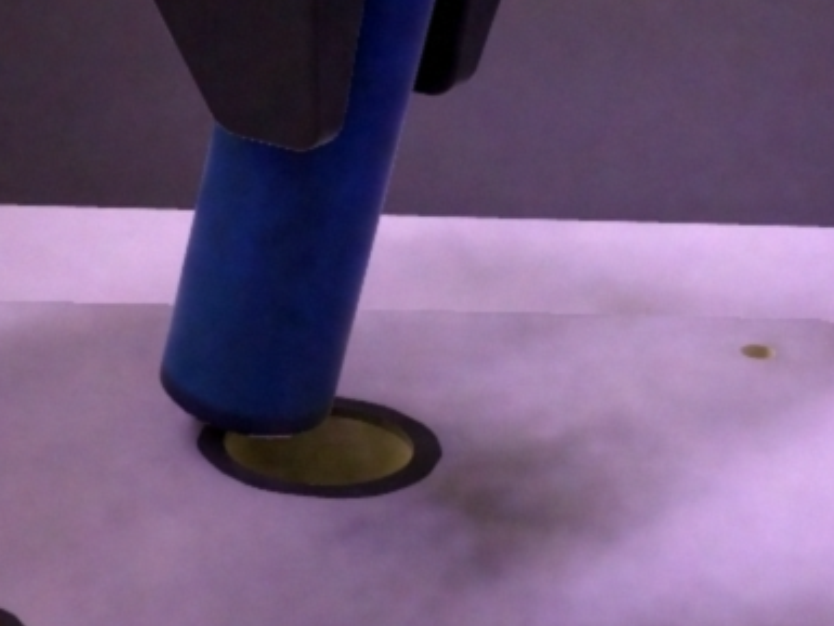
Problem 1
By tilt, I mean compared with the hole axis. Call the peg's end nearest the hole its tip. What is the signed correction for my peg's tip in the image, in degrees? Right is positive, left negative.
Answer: 9°
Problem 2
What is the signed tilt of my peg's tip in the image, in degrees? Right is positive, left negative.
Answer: -9°
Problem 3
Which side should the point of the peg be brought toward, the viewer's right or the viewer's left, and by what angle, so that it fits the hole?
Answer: The viewer's right, 9°
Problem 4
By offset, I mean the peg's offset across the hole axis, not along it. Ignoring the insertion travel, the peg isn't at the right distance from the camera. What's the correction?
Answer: Bring it closer to the camera.
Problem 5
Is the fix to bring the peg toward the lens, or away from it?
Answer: Toward the lens, 4.3 mm.
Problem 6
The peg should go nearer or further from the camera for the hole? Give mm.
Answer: Nearer, 4.3 mm.
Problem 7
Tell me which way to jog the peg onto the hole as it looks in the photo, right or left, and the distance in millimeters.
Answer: Right, 6.9 millimeters
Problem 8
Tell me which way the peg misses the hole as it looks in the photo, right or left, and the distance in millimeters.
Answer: Left, 6.9 millimeters
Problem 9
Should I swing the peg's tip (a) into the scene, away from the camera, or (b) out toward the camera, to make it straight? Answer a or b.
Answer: b
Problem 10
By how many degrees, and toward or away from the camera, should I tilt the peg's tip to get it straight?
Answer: 7 degrees, toward the camera.
